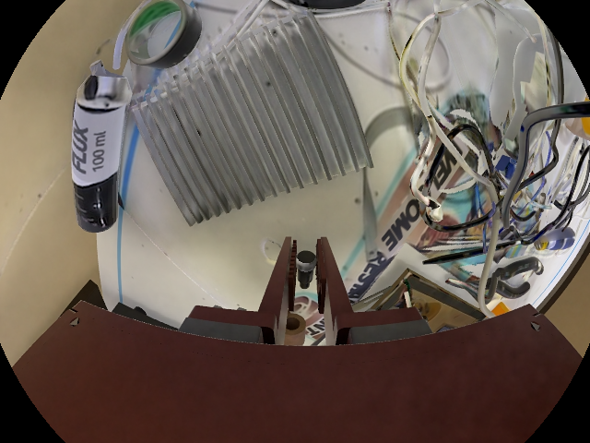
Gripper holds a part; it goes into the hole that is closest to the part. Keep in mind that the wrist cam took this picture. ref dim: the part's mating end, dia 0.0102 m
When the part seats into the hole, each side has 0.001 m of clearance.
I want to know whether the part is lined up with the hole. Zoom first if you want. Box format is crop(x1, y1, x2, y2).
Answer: crop(230, 220, 370, 360)
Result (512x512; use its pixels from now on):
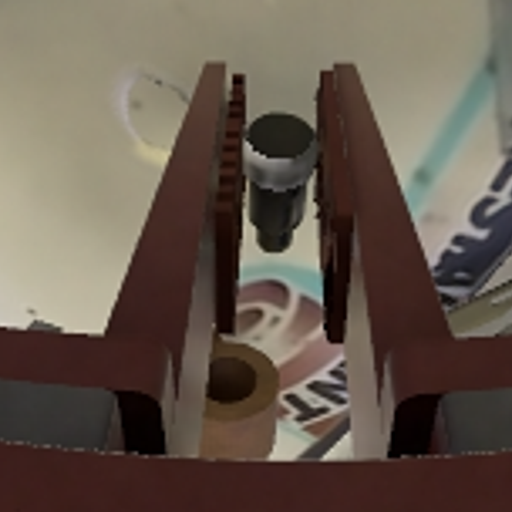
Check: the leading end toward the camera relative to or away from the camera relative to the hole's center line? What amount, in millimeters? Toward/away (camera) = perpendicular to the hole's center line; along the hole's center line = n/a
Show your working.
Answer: Leading end at [274, 239], hole at [227, 379]
Gap along the axis ≈ 34.1 mm
Pushed straight in, it lands at [268, 353]
Its miss has a component of 27.3 px away from the camera
Scale that way ≈ 3.67 px/mm
Offset = 27.3 / 3.67 = 7.4 mm
Answer: away, 7.4 mm
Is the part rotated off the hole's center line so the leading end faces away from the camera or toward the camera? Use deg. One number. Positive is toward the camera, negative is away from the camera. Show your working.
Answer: Leading end at [274, 239]
20 mm back along its center line: [278, 167]
If it were straight, that would be at [278, 153]
The difference has a component of 12.7 px toward the camera
At about 3.6 px/mm, that's 12.7 / 3.6 = 3.5 mm
Its back end leans asin(3.5 / 20) = 10° that way, so its leading end points away from the camera
Answer: -10
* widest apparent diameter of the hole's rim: 61 px
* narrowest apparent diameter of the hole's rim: 46 px
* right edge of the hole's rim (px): [258, 380]
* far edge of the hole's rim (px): [228, 356]
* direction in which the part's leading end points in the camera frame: [0.00, 0.80, 0.60]
